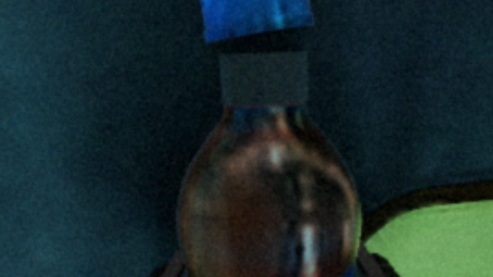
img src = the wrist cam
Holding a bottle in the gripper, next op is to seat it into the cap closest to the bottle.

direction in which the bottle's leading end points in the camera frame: [-0.03, -0.95, -0.30]
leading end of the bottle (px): [263, 52]
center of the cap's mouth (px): [260, 33]
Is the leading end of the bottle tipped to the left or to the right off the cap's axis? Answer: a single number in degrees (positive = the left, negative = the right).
-7.4
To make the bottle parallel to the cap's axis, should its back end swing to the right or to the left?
right
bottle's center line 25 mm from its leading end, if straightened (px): [276, 135]
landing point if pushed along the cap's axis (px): [260, 33]
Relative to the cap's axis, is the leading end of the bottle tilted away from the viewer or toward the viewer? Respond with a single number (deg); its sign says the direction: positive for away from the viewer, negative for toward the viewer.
1.3
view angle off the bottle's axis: 90.0°
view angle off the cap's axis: 88.7°
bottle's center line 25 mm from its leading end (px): [266, 137]
